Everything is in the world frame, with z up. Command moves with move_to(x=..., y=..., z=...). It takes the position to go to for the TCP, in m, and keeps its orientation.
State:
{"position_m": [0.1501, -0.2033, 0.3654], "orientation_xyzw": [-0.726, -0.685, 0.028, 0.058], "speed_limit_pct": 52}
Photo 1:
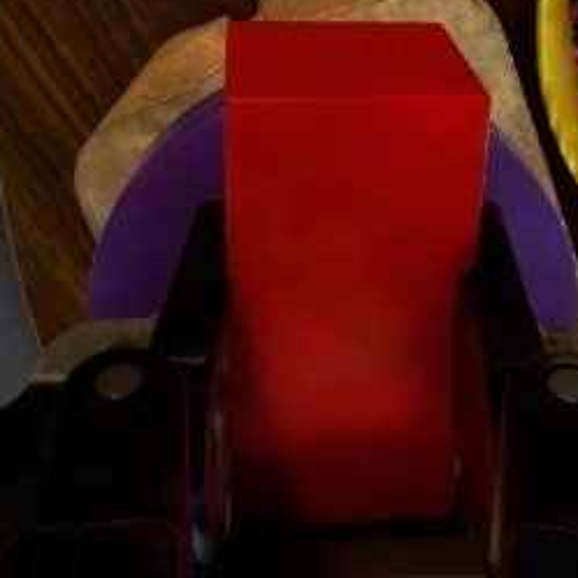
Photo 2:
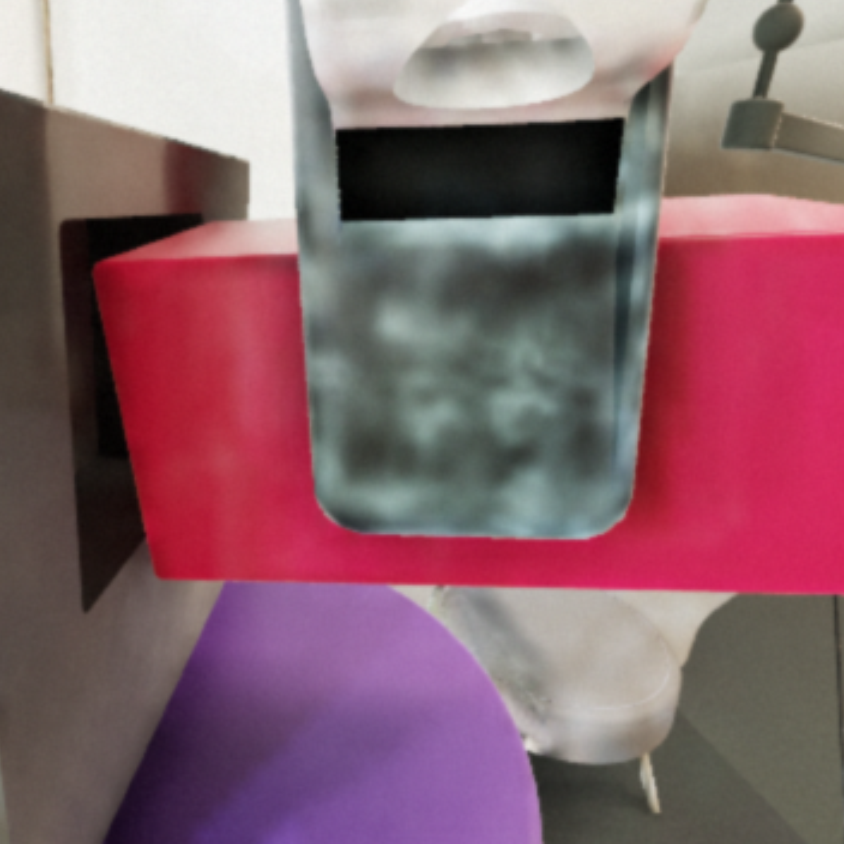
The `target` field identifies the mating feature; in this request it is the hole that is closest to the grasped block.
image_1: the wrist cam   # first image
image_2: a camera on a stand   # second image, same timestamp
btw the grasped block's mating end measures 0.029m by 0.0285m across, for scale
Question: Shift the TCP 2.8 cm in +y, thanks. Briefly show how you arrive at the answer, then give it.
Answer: Now at [0.1501, -0.2033, 0.3654]
Move by [0.0000, 0.0280, 0.0000]
x: 0.1501 + 0.0000 = 0.1501
y: -0.2033 + 0.0280 = -0.1753
z: 0.3654 + 0.0000 = 0.3654
Answer: move_to(x=0.1501, y=-0.1753, z=0.3654)
